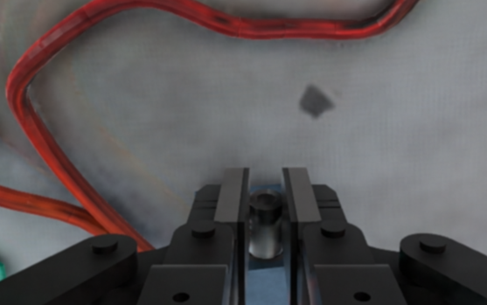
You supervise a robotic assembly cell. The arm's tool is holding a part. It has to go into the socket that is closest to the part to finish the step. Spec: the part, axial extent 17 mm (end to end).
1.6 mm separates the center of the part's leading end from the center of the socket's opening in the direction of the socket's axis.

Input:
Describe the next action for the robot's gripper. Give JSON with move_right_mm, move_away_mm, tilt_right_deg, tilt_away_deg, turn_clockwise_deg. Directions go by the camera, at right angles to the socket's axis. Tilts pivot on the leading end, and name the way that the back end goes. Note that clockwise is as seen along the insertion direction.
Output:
{"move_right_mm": -0.1, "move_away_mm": 5.5, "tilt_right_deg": 0, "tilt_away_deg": 1, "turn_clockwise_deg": 0}
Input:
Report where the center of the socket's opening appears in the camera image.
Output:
(265, 242)
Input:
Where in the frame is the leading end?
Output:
(265, 250)
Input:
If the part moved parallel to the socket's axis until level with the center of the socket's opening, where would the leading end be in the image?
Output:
(265, 254)
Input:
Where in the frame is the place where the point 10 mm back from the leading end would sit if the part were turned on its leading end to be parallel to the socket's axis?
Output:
(265, 220)
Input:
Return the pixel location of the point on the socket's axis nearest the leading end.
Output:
(265, 238)
